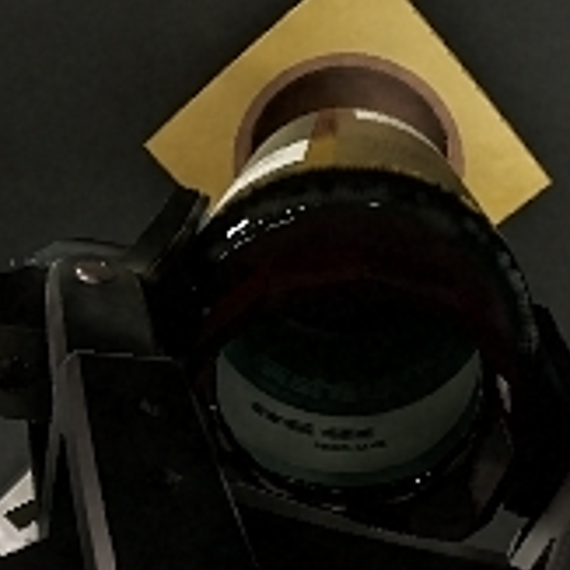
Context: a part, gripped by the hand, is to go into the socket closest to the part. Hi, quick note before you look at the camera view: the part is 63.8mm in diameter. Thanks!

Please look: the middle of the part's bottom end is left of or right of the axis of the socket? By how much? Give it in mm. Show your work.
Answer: Leading end at (348, 218), socket at (347, 169)
Gap along the axis ≈ 31.8 mm
Pushed straight in, it lands at (351, 186)
Its miss has a component of 4.9 px right
Scale that way ≈ 3.1 px/mm
Offset = 4.9 / 3.1 = 1.6 mm
So: Right, 1.6 mm

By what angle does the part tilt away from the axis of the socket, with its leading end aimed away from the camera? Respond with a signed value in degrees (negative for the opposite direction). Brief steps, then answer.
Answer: If it were straight, the part would be seen about 19° from end-on
It's seen about 15° from end-on
Its rear end leans 19 - 15 = 4° towards the camera, so its leading end points away from the camera
So: 4

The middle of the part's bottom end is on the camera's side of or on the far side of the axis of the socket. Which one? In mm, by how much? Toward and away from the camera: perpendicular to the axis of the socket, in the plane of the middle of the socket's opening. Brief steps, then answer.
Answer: Leading end at (348, 218), socket at (347, 169)
Gap along the axis ≈ 31.8 mm
Pushed straight in, it lands at (351, 186)
Its miss has a component of 16.9 px away from the camera
Scale that way ≈ 2.98 px/mm
Offset = 16.9 / 2.98 = 5.7 mm
So: Far side, 5.7 mm

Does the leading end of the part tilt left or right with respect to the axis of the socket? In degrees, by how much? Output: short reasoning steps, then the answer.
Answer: Leading end at (348, 218)
50 mm back along its center line: (348, 280)
If it were straight, that would be at (341, 295)
The difference has a component of 5.6 px right
At about 4.67 px/mm, that's 5.6 / 4.67 = 1.2 mm
Its rear end leans asin(1.2 / 50) = 1° that way, so its leading end points left
So: Left, 1°
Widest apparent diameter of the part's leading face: 214 px
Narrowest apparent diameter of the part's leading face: 205 px
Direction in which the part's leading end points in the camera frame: [0.02, -0.27, 0.96]
